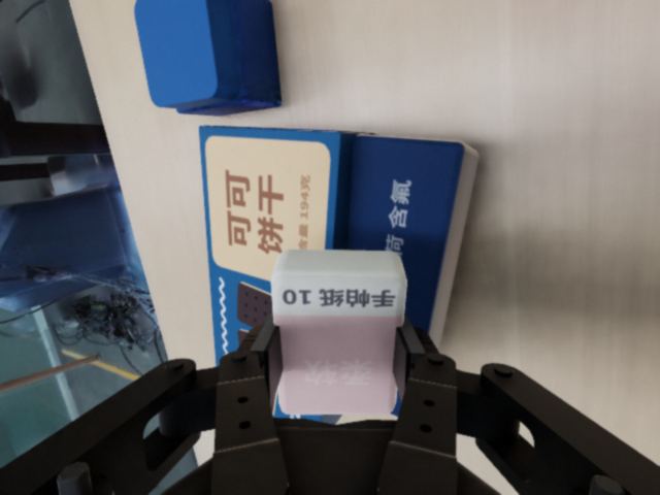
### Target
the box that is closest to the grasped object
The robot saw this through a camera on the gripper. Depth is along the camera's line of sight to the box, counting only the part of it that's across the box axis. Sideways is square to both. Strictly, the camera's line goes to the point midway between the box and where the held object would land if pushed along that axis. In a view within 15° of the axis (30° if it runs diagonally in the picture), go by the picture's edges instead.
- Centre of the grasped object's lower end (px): (339, 319)
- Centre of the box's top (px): (389, 292)
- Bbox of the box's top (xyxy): [340, 136, 457, 415]
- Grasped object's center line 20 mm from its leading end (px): (338, 348)
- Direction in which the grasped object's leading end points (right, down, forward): [0.02, -0.42, 0.91]
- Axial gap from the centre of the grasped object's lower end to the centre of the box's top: 40.4 mm
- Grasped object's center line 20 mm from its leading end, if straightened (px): (317, 340)
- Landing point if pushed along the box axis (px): (371, 288)
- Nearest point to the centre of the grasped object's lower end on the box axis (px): (359, 325)
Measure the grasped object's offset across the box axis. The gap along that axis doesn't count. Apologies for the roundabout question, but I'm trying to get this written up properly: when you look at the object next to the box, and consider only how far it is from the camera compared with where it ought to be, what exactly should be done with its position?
Move it closer to the camera
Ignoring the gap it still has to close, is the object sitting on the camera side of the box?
No
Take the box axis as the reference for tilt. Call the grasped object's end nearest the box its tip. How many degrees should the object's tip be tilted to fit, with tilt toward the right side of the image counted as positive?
26°
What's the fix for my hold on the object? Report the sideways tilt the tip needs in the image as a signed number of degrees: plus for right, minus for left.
26°
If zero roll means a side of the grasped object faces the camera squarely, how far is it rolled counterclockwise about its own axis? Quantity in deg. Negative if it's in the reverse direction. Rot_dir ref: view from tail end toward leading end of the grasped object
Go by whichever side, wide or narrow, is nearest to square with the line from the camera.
-1
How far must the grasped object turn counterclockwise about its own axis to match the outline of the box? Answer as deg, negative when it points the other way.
0
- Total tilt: 28°
